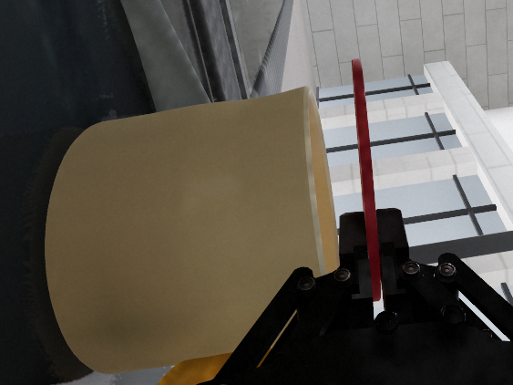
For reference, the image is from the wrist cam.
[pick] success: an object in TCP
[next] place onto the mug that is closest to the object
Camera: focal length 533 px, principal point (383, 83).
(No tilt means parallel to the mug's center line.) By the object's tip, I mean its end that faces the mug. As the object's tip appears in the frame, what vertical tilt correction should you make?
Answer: Tip tilted down
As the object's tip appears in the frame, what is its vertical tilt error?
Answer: Tip tilted up
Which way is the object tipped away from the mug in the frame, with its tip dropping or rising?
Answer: rising
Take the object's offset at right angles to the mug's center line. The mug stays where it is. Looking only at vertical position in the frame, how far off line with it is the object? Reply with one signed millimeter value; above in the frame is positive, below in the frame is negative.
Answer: +9.6 mm
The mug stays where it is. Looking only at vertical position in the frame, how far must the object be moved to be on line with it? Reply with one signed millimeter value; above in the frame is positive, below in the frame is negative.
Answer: -9.6 mm
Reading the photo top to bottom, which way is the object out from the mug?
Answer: Toward the top
